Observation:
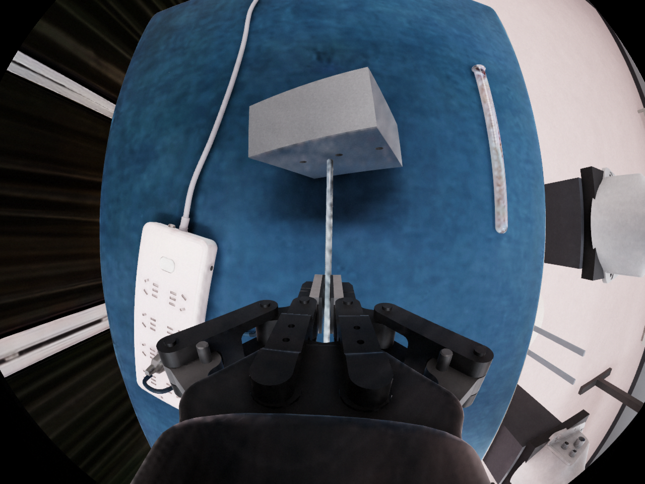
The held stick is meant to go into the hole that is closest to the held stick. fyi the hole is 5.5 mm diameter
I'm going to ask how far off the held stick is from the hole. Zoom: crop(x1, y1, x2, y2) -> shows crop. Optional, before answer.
crop(270, 130, 370, 230)
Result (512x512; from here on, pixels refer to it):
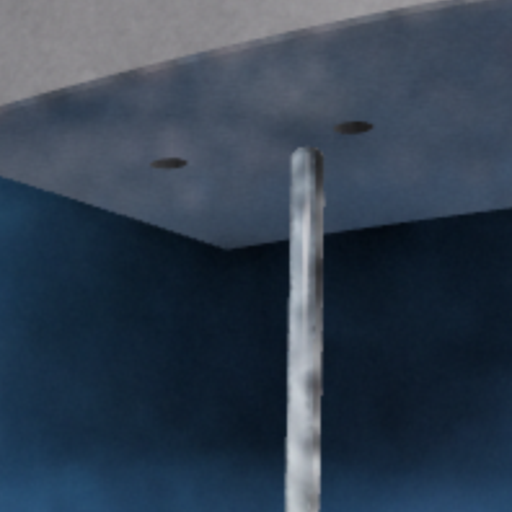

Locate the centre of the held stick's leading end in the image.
x=308, y=149

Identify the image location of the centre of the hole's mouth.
x=353, y=127

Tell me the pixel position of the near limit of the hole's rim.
x=352, y=121

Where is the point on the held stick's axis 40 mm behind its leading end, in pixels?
x=303, y=450

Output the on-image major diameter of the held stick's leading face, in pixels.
32 px

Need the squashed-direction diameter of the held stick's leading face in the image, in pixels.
11 px

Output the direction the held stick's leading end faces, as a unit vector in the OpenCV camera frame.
[0.02, -1.00, 0.01]

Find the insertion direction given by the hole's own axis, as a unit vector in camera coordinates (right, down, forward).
[-0.06, -1.00, -0.04]

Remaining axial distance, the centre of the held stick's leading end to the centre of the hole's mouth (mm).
4 mm

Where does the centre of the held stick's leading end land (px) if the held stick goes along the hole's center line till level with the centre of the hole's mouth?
x=306, y=122

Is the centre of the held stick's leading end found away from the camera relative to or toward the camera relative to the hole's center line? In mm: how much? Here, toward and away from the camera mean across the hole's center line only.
toward, 4 mm

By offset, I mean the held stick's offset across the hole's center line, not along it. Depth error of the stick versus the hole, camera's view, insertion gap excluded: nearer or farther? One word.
nearer

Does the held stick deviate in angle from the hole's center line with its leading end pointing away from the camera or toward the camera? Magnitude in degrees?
away, 4°

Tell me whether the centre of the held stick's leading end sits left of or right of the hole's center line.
left

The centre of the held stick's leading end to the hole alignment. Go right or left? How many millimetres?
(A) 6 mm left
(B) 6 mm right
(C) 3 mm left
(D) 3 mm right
B

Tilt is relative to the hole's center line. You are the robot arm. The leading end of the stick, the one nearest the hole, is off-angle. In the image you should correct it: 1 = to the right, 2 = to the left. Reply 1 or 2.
2
